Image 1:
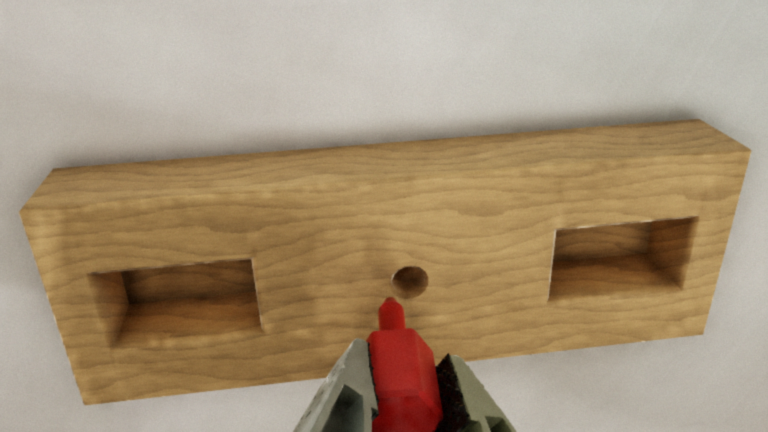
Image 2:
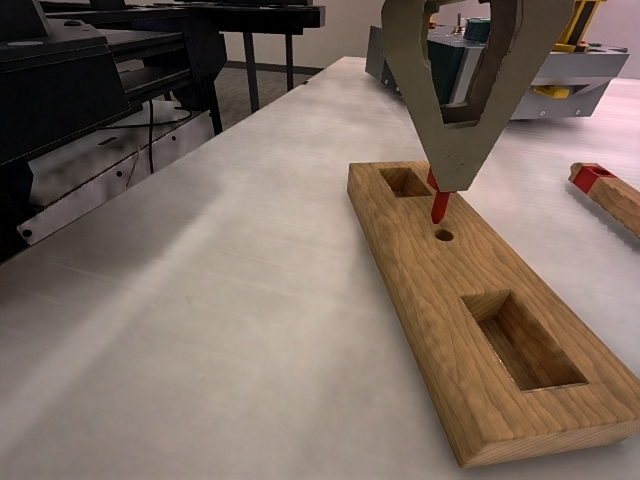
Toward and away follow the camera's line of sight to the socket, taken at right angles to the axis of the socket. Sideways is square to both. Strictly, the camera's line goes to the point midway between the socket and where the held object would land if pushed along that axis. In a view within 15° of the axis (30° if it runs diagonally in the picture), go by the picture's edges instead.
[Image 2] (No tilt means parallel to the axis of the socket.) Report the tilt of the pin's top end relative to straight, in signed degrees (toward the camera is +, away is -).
-4.4°

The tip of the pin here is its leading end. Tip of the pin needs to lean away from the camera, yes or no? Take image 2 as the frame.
Yes

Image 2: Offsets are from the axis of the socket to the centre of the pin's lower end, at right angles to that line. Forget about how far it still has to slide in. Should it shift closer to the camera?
Yes

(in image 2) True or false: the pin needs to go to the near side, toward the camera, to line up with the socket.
True

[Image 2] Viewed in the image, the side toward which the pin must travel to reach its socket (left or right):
Right

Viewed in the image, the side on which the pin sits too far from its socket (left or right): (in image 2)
Left

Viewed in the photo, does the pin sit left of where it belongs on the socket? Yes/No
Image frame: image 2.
Yes

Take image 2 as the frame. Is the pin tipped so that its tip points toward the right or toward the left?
Its tip points toward the right.

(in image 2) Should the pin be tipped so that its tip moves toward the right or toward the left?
Its tip should move toward the left.

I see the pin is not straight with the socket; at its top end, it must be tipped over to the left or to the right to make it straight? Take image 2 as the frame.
It must be tipped to the right.
